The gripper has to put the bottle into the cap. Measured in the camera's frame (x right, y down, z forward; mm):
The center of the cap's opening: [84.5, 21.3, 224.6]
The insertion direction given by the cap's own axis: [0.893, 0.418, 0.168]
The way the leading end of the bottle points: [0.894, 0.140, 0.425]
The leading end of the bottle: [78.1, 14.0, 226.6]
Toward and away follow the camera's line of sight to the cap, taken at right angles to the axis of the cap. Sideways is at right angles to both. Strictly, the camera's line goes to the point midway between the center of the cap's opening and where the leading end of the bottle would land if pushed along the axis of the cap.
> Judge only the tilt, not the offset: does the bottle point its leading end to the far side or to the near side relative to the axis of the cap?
far side
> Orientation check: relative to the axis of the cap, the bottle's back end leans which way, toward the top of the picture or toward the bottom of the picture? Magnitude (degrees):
down, 13°
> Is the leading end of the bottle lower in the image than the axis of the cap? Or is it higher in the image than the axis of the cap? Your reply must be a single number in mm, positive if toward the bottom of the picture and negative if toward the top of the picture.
-3.6
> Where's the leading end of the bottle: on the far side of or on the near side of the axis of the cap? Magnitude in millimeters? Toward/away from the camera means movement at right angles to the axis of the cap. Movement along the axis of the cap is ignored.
far side, 3.7 mm
